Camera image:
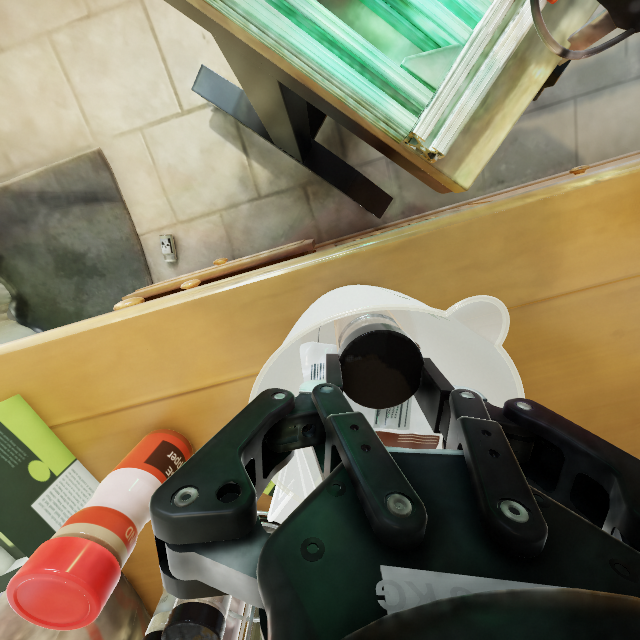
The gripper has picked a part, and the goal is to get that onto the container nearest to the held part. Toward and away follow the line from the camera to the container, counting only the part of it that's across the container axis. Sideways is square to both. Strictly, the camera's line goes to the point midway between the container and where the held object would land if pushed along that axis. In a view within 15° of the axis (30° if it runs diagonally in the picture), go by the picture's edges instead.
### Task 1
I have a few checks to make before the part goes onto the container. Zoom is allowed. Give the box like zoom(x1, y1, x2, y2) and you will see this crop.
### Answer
zoom(310, 270, 440, 400)
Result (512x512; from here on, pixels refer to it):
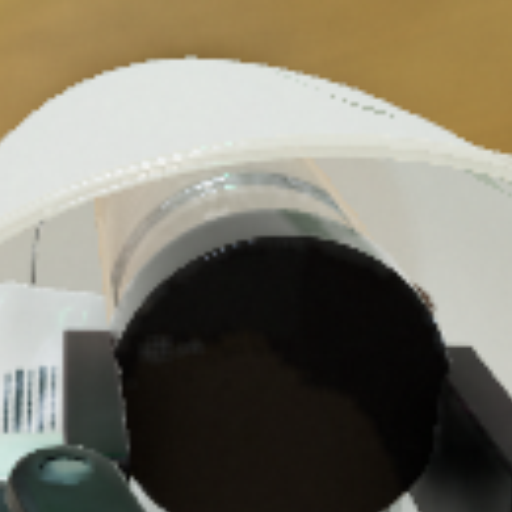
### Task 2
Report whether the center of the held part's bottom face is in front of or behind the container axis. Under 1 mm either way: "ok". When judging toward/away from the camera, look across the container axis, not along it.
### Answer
ok
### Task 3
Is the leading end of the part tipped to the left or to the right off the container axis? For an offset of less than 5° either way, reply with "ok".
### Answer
ok
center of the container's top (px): (248, 309)
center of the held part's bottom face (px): (264, 361)
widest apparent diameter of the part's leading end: 324 px
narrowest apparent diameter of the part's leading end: 292 px
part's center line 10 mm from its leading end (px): (276, 392)
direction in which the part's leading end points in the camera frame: [0.02, -0.28, 0.96]
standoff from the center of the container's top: 0.0167 m
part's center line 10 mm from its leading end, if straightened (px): (277, 394)
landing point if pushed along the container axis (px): (245, 313)
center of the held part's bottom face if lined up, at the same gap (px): (267, 356)
